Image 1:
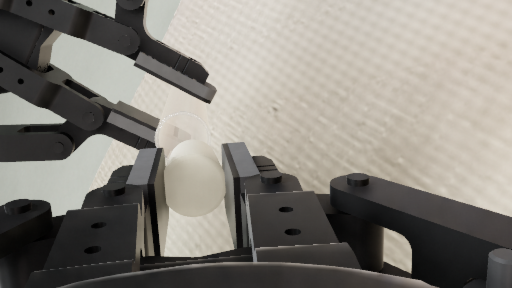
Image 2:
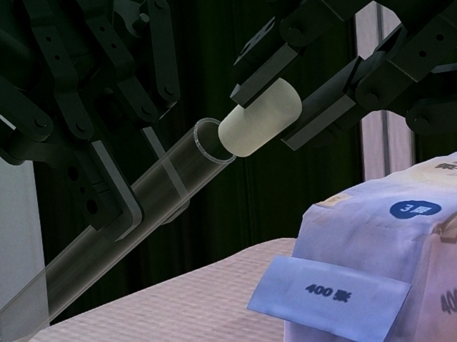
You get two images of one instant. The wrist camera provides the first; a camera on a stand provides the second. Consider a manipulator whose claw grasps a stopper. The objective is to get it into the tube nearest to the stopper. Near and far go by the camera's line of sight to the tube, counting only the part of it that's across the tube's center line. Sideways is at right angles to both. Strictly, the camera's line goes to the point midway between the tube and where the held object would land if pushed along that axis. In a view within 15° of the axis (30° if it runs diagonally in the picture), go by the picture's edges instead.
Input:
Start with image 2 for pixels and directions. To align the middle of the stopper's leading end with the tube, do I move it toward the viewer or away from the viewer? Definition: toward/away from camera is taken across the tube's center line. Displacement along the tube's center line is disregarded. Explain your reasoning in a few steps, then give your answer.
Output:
Image 2: leading end at [234, 139], tube at [216, 140]
Image 1: leading end at [193, 161], tube at [183, 139]
Let g be the gap along the axis, d the offset away from image 2's camera, and s the offset downward in image 2
s ≈ 4.4 mm
In image 2 it looks 5.1 mm out along the axis: 0.75 g + 0.67 d = 5.1
In image 1 it looks 7.4 mm out along the axis: 0.22 g - 0.97 d + 0.05 s = 7.4
Solving: g = 11.2 mm, d = -4.9 mm
Answer: away

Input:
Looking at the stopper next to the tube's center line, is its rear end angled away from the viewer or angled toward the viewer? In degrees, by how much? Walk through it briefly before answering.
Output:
If it were straight, the stopper would be seen about 49° from end-on
It's seen about 50° from end-on
Its rear end leans 50 - 49 = 1° away from the viewer, so its leading end points toward the viewer
Answer: away, 1°

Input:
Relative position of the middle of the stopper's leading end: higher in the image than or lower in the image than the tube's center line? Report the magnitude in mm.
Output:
lower, 4.4 mm

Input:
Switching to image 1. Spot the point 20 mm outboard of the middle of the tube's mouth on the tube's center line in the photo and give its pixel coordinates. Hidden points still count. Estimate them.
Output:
[181, 152]

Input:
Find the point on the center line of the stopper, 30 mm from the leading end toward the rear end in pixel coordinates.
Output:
[193, 186]

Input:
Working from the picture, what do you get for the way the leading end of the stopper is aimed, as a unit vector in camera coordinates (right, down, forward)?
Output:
[-0.12, -0.21, 0.97]

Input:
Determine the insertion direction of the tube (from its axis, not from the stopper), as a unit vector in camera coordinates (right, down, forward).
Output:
[-0.11, -0.23, 0.97]

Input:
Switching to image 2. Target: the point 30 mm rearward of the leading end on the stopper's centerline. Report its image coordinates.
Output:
[282, 97]

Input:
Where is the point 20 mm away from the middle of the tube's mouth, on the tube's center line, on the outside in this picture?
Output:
[246, 113]

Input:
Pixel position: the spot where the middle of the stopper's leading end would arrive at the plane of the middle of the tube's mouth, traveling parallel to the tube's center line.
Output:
[218, 154]

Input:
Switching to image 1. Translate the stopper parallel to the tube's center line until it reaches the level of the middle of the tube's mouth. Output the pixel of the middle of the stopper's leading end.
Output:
[193, 153]

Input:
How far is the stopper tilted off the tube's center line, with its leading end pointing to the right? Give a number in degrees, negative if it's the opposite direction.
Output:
-1
